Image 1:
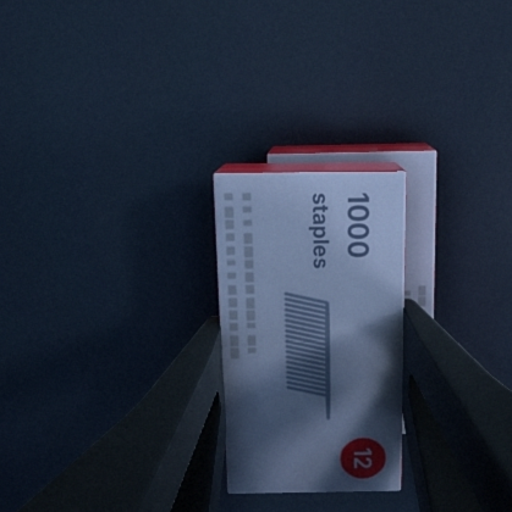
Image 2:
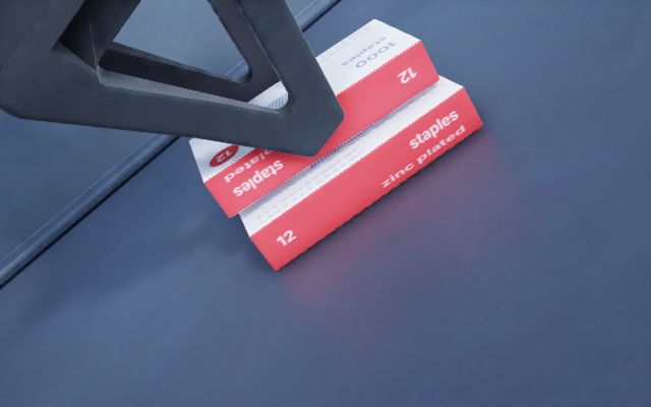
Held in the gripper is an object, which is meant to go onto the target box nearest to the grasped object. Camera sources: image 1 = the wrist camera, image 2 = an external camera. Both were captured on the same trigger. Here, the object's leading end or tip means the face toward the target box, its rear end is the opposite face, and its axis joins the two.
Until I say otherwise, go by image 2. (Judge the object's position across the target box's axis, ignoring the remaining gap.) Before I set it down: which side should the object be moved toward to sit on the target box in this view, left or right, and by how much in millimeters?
Right, 3 millimeters
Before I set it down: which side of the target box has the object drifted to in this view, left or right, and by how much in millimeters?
Left, 3 millimeters
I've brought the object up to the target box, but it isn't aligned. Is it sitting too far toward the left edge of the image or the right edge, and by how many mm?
The left edge, 3 mm
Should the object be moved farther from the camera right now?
No
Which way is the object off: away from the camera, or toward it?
away
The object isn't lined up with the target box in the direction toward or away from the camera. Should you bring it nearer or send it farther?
Nearer
